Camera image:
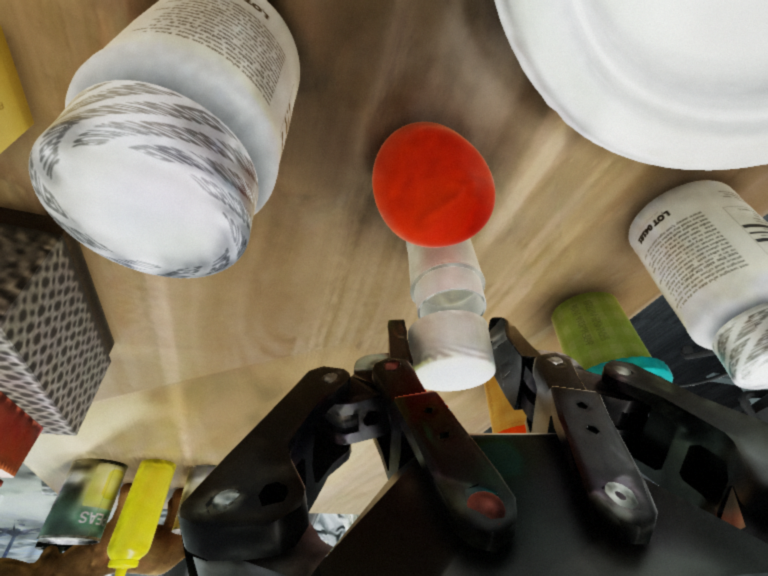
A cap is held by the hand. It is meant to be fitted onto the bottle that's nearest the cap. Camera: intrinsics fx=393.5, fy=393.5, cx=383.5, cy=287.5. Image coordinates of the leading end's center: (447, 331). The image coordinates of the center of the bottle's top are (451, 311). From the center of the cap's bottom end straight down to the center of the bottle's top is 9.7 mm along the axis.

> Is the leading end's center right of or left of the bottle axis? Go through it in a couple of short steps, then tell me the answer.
Leading end at (447, 331), bottle at (451, 311)
Gap along the axis ≈ 9.7 mm
Pushed straight on, it lands at (444, 312)
Its miss has a component of 7.8 px left
Scale that way ≈ 2.36 px/mm
Offset = 7.8 / 2.36 = 3.3 mm
Answer: left
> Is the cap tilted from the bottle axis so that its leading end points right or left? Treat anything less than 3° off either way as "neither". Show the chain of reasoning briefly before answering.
Leading end at (447, 331)
20 mm back along its center line: (453, 377)
If it were straight, that would be at (454, 375)
The difference has a component of 1.2 px left
At about 2.65 px/mm, that's 1.2 / 2.65 = 0.5 mm
Its rear end leans asin(0.5 / 20) = 1° that way, so its leading end points right
Answer: neither
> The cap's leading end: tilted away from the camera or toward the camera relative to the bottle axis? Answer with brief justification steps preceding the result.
If it were straight, the cap would be seen about 56° from end-on
It's seen about 61° from end-on
Its rear end leans 61 - 56 = 5° away from the camera, so its leading end points toward the camera
Answer: toward
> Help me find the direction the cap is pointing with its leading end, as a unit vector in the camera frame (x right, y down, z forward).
[-0.03, -0.81, 0.59]
